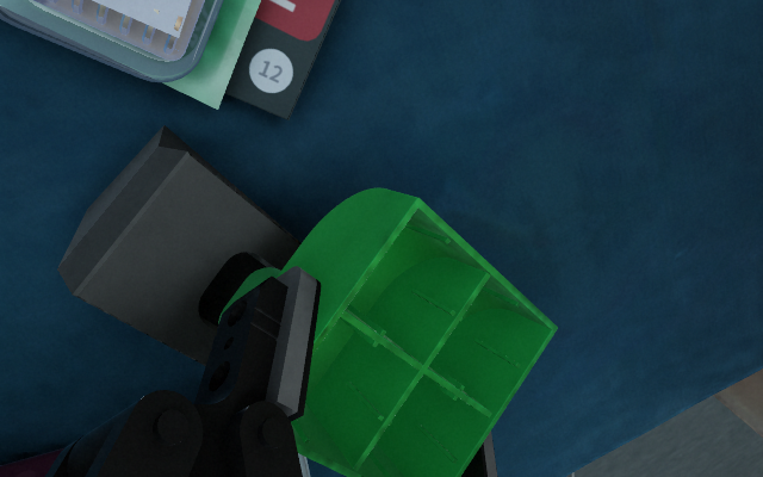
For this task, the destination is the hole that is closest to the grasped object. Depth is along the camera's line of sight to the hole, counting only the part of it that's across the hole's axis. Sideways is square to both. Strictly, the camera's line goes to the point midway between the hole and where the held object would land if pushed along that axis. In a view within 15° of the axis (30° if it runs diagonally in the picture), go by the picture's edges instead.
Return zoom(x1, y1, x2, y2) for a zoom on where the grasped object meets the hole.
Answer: zoom(100, 67, 510, 477)
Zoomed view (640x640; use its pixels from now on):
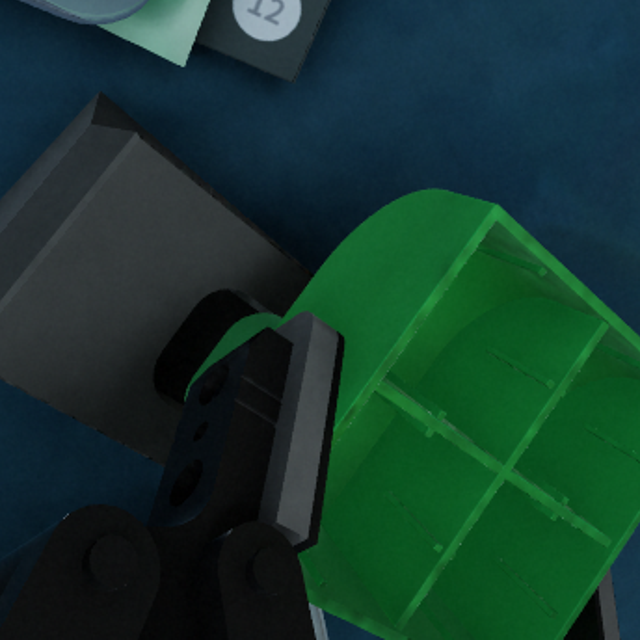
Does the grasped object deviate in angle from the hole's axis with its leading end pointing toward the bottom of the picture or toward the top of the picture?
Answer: Up
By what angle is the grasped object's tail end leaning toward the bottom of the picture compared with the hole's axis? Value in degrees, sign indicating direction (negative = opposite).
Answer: 7
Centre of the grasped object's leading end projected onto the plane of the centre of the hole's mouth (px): (277, 394)
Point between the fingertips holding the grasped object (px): (430, 451)
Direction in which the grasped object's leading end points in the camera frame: [-0.46, -0.21, 0.86]
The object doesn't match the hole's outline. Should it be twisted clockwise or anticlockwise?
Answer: clockwise
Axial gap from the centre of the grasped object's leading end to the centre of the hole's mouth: 20.1 mm
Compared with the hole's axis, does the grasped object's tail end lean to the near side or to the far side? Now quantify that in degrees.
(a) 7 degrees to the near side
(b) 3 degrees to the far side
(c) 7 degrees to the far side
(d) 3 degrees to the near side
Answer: a
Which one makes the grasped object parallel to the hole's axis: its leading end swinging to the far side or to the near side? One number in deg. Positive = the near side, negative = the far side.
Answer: 7
